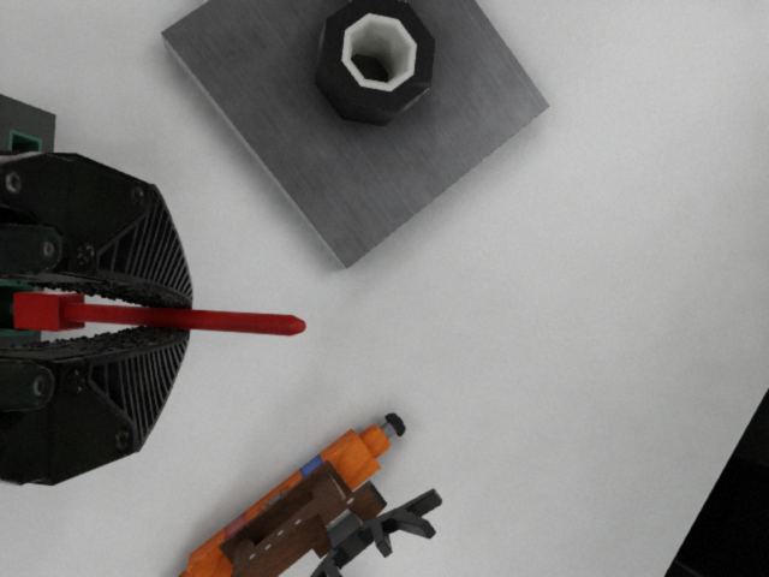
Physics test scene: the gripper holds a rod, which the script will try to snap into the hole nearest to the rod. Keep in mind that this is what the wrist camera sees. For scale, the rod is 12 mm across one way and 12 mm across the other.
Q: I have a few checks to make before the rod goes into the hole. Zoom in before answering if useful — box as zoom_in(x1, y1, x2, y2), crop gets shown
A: zoom_in(0, 210, 160, 370)
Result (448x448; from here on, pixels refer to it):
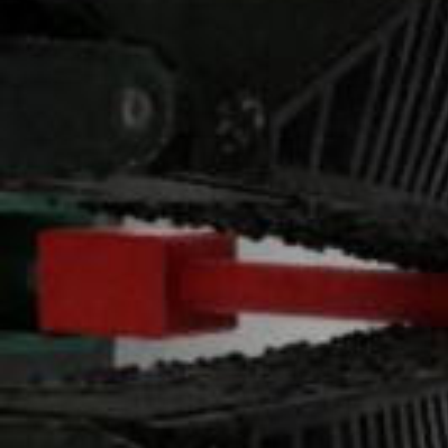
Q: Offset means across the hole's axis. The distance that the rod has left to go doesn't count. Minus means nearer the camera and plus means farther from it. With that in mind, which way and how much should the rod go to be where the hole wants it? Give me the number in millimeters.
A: +4.7 mm
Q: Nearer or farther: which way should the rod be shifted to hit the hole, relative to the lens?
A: Farther
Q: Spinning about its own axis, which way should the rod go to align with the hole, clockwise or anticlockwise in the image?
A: It should go clockwise.
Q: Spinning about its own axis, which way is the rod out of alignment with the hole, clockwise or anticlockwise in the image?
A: It's out anticlockwise.
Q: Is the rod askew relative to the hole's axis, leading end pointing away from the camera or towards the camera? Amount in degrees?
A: 4° away
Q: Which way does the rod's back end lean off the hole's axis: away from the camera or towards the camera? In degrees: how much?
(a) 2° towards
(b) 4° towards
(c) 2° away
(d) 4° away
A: b
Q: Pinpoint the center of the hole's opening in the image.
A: (40,275)
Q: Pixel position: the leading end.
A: (37,274)
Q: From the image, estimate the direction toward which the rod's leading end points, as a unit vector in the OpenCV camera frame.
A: [-0.93, -0.03, 0.38]
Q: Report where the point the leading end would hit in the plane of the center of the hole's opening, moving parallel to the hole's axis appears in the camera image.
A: (8,272)
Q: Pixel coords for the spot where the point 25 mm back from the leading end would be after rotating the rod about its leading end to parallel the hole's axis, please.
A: (201,285)
